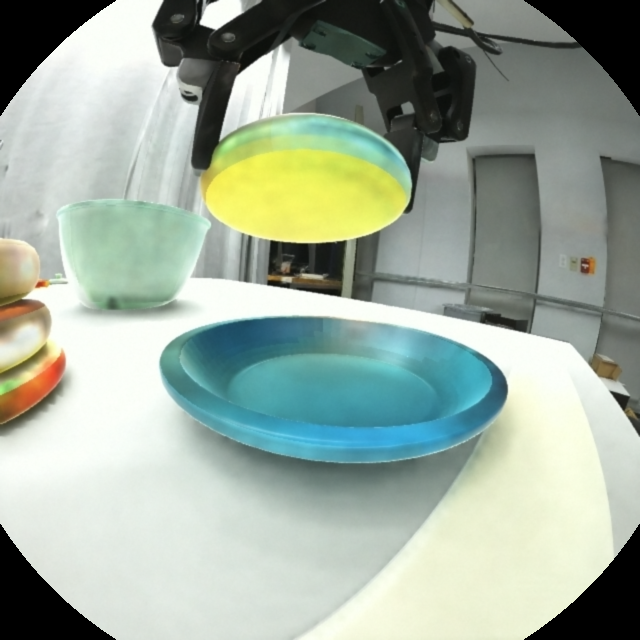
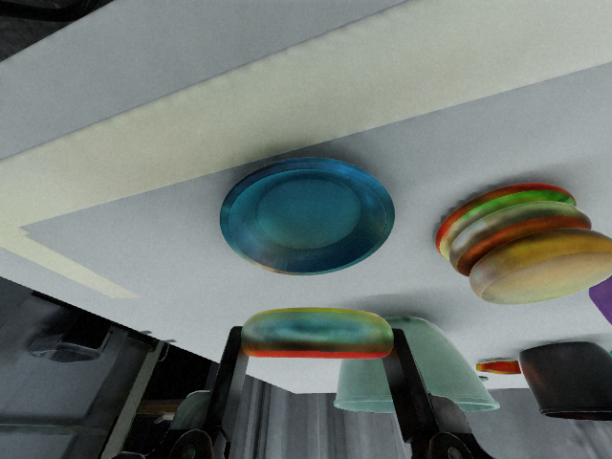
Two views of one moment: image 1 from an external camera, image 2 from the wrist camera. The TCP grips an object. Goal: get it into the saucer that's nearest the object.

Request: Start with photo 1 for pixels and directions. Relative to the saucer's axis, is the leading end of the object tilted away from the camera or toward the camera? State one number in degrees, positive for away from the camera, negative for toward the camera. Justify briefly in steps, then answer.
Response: If it were straight, the object would be seen about 103° from end-on
It's seen about 116° from end-on
Its tail end leans 116 - 103 = 13° away from the camera, so its leading end points toward the camera
Answer: -13

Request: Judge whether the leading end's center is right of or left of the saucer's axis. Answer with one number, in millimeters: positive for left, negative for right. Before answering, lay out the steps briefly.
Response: Leading end at (307,215), saucer at (343,345)
Gap along the axis ≈ 40.0 mm
Pushed straight in, it lands at (297,328)
Its miss has a component of 47.2 px left
Scale that way ≈ 3.1 px/mm
Offset = 47.2 / 3.1 = 15.2 mm
Answer: 15.2

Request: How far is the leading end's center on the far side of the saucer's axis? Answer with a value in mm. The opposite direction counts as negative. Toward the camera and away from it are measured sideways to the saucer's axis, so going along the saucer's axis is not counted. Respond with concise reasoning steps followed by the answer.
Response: Photo 1: leading end at (307,215), saucer at (343,345)
Photo 2: leading end at (316,315), saucer at (306,232)
Let g be the gap along the axis, d the offset away from photo 1's camera, and s the offset to the right in photo 1
s ≈ -15.2 mm
In photo 1 it looks 42.6 mm out along the axis: 0.97 g + 0.25 d + 0.03 s = 42.6
In photo 2 it looks 5.7 mm across the axis (right is positive): -0.46 d - 0.89 s = 5.7
Solving: g = 40.0 mm, d = 17.0 mm
Answer: 17.0

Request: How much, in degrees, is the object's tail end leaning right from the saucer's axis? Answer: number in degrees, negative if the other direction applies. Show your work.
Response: Leading end at (307,215)
10 mm back along its center line: (307,191)
If it were straight, that would be at (309,189)
The difference has a component of 2.9 px left
At about 2.8 px/mm, that's 2.9 / 2.8 = 1.0 mm
Its tail end leans asin(1.0 / 10) = 6° that way, so its leading end points right
Answer: -6
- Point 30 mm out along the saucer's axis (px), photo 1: (354,241)
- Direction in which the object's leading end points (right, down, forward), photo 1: [0.02, 1.00, -0.05]
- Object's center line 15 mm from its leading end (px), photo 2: (316,347)
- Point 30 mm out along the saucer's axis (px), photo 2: (305,277)
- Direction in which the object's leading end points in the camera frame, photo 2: [0.02, -0.87, 0.48]
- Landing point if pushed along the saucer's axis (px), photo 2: (314,255)

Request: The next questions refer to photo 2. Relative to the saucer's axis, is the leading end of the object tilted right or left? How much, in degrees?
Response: Right, 1 deg

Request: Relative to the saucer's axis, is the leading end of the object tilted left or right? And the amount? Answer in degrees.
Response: Right, 1 deg

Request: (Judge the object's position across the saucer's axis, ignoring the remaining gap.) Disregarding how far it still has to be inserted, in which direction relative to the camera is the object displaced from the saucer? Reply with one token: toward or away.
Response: away

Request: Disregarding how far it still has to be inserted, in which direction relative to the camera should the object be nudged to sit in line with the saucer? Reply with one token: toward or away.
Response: toward
